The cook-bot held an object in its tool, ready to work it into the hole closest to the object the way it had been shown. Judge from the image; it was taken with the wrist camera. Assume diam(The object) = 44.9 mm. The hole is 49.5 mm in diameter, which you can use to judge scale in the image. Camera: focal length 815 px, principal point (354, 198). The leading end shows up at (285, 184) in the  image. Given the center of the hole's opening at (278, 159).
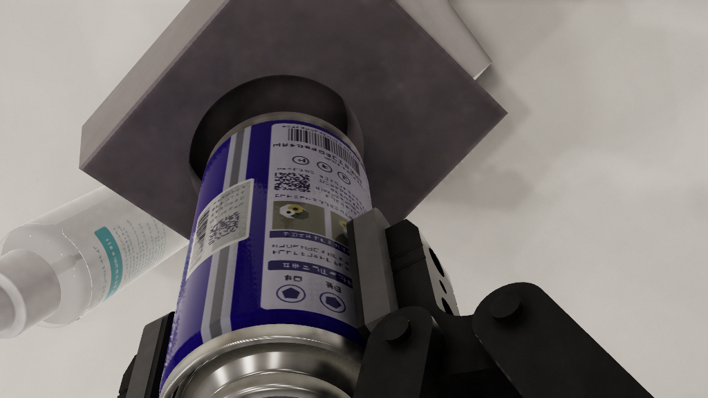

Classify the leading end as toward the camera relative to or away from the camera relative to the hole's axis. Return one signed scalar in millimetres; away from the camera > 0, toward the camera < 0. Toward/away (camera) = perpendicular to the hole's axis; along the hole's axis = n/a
4
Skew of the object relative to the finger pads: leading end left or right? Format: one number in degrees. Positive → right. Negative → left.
0
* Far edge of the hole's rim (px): (308, 228)
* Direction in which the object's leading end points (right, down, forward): [-0.06, -0.51, 0.86]
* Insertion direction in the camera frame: [-0.26, -0.45, 0.85]
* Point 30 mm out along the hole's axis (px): (300, 209)
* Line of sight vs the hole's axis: 27 degrees
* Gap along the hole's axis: 8 mm
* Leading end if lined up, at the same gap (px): (283, 170)
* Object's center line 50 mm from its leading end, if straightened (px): (327, 283)
